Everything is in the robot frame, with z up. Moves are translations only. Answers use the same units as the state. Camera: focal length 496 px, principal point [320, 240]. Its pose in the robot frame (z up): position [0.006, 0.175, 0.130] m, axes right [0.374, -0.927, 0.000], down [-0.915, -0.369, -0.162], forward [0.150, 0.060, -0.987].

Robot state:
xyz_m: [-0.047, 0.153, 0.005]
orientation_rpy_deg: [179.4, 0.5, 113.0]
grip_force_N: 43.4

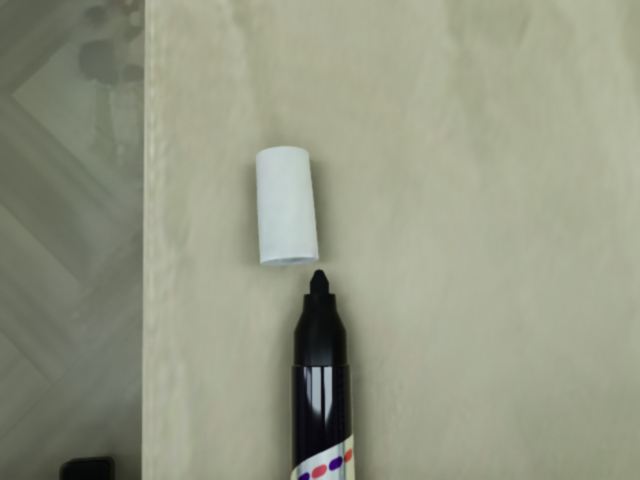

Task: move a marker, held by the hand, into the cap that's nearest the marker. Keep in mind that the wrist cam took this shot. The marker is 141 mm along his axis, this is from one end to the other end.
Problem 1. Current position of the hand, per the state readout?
[-0.047, 0.153, 0.005]
